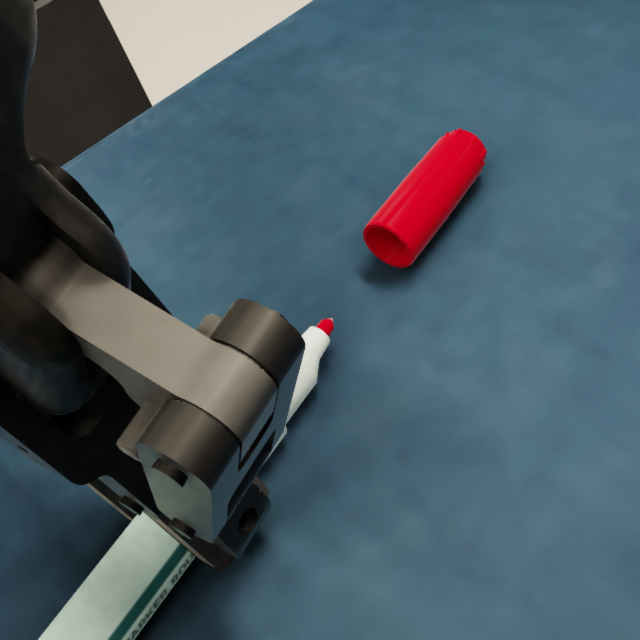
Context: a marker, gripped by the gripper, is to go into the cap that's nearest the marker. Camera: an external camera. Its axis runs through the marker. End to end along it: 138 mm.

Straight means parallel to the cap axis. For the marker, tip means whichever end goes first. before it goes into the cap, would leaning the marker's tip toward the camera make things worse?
no
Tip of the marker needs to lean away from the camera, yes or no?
No
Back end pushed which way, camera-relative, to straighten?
Away from the camera.
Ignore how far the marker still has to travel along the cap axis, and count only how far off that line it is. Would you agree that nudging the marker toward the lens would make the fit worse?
No
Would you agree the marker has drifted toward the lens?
No
